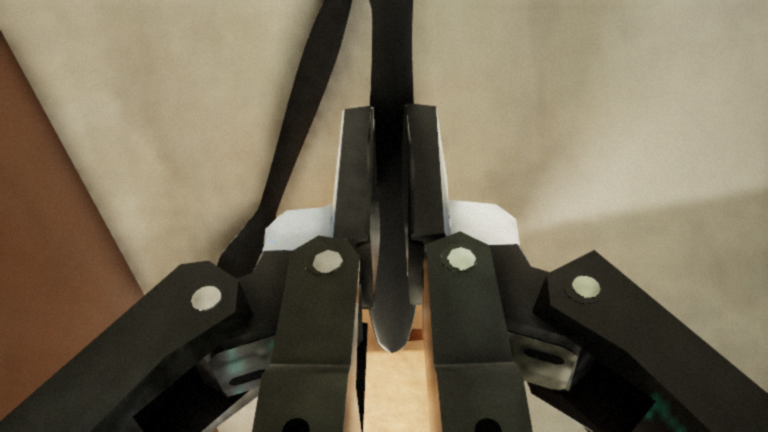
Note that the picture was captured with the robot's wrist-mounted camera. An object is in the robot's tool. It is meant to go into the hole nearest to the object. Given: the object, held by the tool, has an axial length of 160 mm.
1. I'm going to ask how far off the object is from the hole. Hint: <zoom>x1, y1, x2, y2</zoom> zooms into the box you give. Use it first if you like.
<zoom>290, 240, 480, 430</zoom>
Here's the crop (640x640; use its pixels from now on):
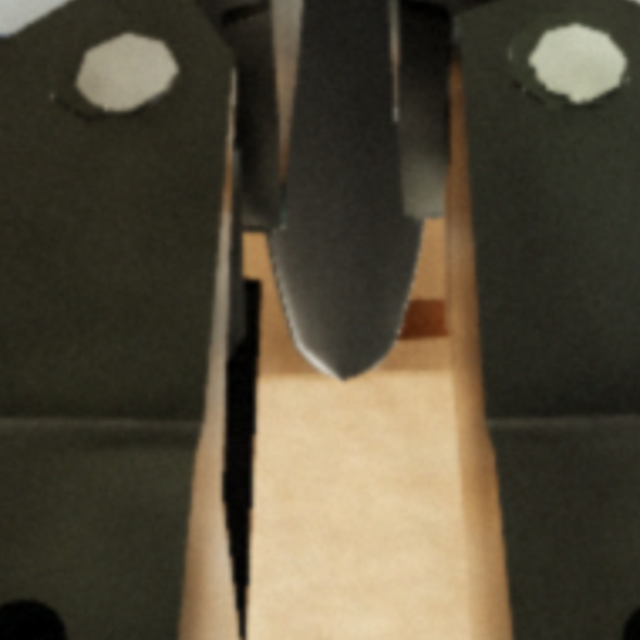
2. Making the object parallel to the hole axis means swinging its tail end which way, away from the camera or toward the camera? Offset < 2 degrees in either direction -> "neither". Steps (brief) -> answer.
If it were straight, the object would be seen about 45° from end-on
It's seen about 45° from end-on
Its tail end leans 45 - 45 = 0°
Final answer: neither
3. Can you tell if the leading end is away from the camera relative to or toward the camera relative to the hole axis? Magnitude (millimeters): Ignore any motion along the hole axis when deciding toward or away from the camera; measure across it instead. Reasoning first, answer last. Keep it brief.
Leading end at (344, 369), hole at (394, 319)
Gap along the axis ≈ 2.2 mm
Pushed straight in, it lands at (345, 389)
Its miss has a component of 68.5 px toward the camera
Scale that way ≈ 8.53 px/mm
Offset = 68.5 / 8.53 = 8.0 mm
Final answer: Toward, 8.0 mm
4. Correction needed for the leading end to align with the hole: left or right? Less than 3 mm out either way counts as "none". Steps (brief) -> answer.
Leading end at (344, 369), hole at (394, 319)
Gap along the axis ≈ 2.2 mm
Pushed straight in, it lands at (345, 389)
Its miss has a component of 51.8 px left
Scale that way ≈ 11.96 px/mm
Offset = 51.8 / 11.96 = 4.3 mm
Final answer: Right
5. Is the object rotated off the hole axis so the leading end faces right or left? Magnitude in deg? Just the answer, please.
Left, 1 degree
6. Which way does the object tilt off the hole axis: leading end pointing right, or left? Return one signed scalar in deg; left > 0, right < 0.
1
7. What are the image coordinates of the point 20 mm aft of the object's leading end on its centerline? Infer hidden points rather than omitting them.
(341, 180)
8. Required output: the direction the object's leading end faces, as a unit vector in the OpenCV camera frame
[0.02, 0.84, 0.55]
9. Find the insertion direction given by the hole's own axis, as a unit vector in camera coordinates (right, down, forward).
[0.04, 0.84, 0.55]
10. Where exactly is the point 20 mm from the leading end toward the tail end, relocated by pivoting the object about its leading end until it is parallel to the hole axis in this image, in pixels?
(336, 180)
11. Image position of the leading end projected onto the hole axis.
(394, 300)
